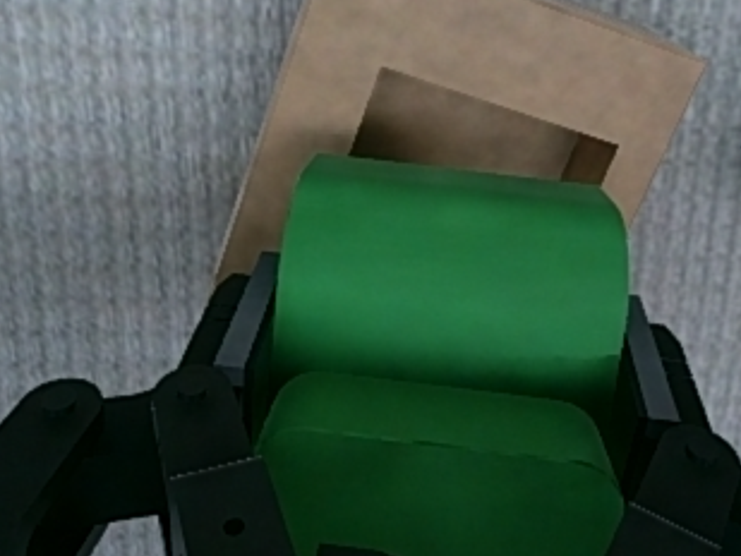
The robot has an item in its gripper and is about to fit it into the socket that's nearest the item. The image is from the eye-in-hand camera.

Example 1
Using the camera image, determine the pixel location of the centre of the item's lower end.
(441, 305)
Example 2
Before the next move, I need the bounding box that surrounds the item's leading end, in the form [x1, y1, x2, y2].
[290, 152, 600, 451]
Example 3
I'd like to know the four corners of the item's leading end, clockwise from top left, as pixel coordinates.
(316, 152), (600, 185), (561, 451), (290, 417)
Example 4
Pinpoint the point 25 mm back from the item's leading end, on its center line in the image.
(441, 350)
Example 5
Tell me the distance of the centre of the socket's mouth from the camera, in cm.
22.2 cm
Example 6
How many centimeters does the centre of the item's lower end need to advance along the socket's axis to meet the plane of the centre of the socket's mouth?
3.60 cm
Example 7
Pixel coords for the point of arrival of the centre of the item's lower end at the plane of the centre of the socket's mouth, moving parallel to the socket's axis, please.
(423, 235)
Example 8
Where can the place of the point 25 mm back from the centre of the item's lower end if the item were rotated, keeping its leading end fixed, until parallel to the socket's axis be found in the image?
(457, 370)
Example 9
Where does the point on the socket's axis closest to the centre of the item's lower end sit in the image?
(480, 286)
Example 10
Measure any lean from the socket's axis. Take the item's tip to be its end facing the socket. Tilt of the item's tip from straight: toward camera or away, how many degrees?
Away, 11°
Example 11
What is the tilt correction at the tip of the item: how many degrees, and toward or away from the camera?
11° toward the camera
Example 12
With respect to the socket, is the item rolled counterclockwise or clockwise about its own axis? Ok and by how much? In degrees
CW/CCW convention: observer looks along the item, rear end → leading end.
13 degrees counterclockwise
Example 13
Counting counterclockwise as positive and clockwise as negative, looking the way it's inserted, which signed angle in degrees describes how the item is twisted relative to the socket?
13°
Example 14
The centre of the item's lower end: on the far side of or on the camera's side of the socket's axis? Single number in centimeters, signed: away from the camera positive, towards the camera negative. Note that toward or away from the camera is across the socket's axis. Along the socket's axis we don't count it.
0.15
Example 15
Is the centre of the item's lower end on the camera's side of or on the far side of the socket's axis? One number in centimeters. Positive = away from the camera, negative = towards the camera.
0.15
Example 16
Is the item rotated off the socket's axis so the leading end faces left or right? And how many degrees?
4 degrees right
